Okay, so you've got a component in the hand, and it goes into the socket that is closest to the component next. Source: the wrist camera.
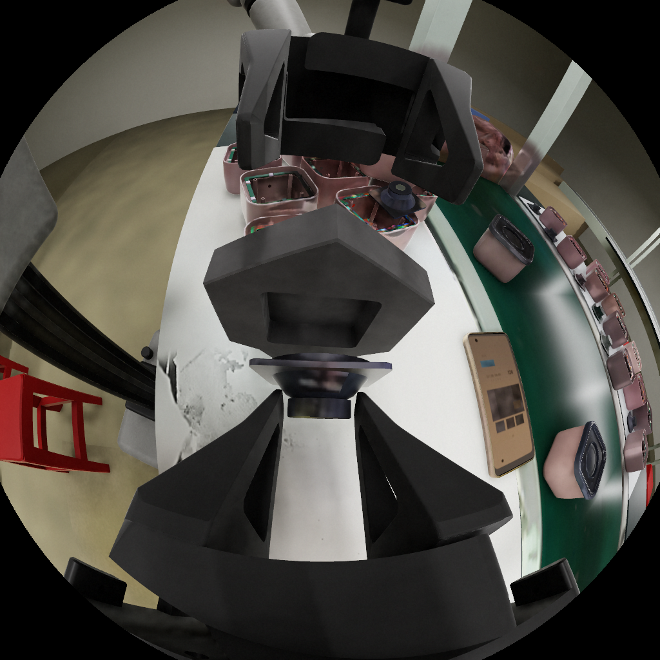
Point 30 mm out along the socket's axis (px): [314, 383]
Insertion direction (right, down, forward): [0.00, -0.90, 0.45]
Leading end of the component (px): [320, 364]
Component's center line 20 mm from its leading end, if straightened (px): [319, 407]

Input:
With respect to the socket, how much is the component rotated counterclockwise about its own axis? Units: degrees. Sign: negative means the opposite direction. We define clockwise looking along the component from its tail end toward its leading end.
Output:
6

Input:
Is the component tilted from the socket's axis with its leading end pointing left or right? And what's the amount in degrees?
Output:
0 degrees
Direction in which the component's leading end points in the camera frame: [0.02, -0.94, 0.35]
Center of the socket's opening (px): [316, 325]

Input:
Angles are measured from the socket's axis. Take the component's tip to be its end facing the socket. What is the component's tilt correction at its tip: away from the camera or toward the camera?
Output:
The tip needs 6° away from the camera.

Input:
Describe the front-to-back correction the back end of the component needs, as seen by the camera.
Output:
Leaning toward the camera
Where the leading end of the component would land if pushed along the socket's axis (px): [321, 320]

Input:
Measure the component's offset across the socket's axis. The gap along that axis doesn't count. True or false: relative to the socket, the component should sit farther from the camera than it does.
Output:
True

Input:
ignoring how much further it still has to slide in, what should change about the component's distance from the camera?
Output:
make it farther
